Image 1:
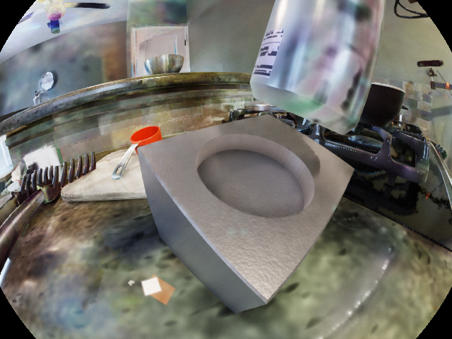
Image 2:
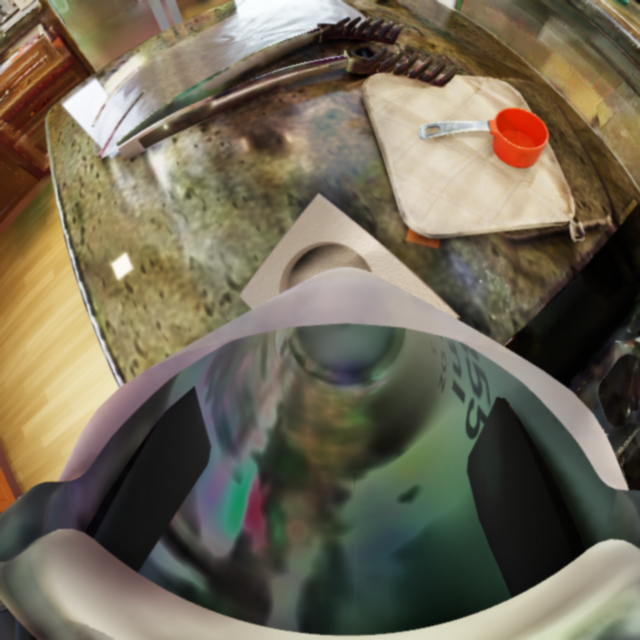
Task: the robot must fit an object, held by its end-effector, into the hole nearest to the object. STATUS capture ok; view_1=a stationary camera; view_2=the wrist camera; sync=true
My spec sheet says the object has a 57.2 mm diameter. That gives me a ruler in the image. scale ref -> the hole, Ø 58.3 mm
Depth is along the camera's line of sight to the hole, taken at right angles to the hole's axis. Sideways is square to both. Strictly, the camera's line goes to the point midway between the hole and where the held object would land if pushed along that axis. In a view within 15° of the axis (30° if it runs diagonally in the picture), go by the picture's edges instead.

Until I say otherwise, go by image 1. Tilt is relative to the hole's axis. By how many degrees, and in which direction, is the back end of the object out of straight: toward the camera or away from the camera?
14°, away from the camera
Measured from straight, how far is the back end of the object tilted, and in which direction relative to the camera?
14°, away from the camera
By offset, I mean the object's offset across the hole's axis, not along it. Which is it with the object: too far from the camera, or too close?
Too far from the camera, 21 mm.
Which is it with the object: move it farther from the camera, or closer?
Move it closer to the camera, 21 mm.
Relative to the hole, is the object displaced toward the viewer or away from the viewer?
Away from the viewer
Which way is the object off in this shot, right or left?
It's off to the right.
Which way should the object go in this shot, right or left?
It should go left.
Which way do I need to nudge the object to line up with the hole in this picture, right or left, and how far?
Left, 10 mm
